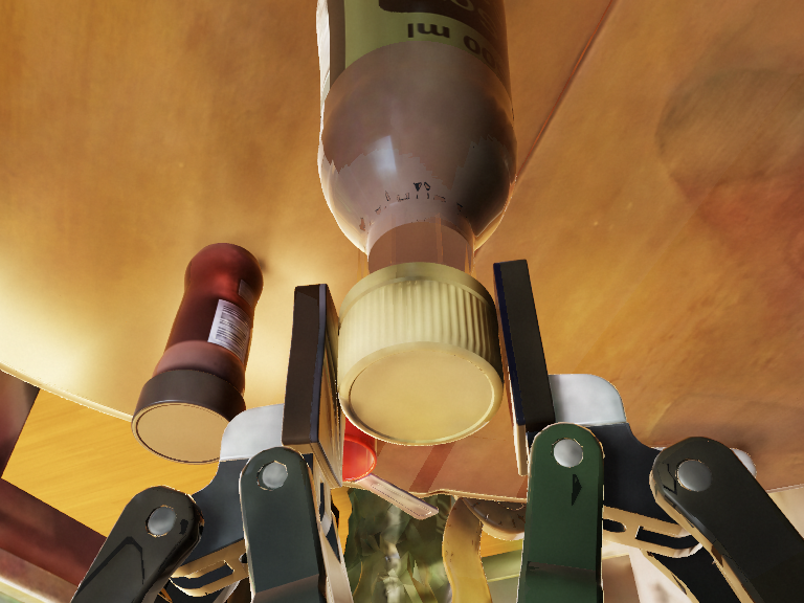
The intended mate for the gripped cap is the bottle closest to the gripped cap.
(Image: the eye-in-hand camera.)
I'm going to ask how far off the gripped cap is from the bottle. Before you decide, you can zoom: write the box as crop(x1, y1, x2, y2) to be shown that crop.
crop(260, 170, 510, 420)
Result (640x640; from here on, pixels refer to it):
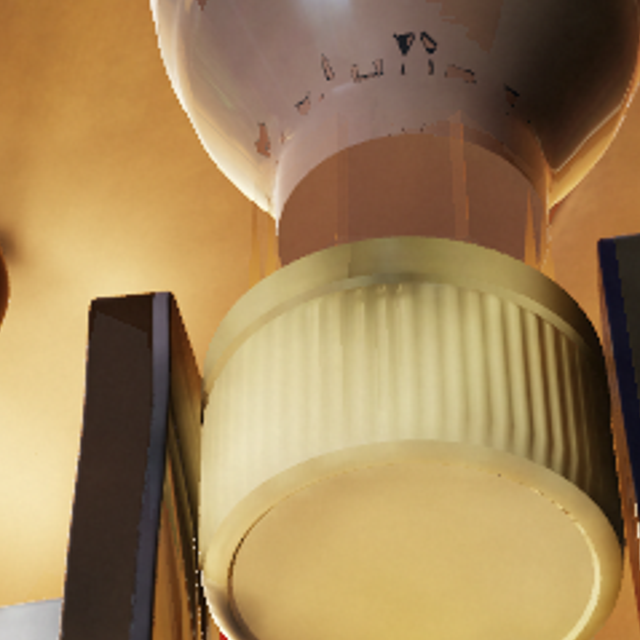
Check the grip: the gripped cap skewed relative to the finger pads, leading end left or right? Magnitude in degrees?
0°
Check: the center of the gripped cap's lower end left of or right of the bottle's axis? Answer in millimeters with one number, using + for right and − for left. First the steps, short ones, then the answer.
Leading end at [404, 389], bottle at [404, 350]
Gap along the axis ≈ 7.5 mm
Pushed straight on, it lands at [403, 326]
Its miss has a component of 0.6 px left
Scale that way ≈ 11.75 px/mm
Offset = 0.6 / 11.75 = 0.1 mm
Answer: -0.1
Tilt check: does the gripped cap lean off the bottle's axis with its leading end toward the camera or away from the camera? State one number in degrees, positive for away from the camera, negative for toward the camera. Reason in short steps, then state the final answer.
If it were straight, the gripped cap would be seen about 45° from end-on
It's seen about 46° from end-on
Its back end leans 46 - 45 = 1° away from the camera, so its leading end points toward the camera
Answer: -1
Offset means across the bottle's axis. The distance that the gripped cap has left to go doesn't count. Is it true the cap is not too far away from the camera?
Yes
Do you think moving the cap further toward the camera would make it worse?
Yes
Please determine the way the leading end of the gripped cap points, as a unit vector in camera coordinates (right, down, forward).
[0.00, -0.70, 0.72]
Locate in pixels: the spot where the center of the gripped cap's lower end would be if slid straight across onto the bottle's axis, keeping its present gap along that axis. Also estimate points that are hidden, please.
[405, 414]
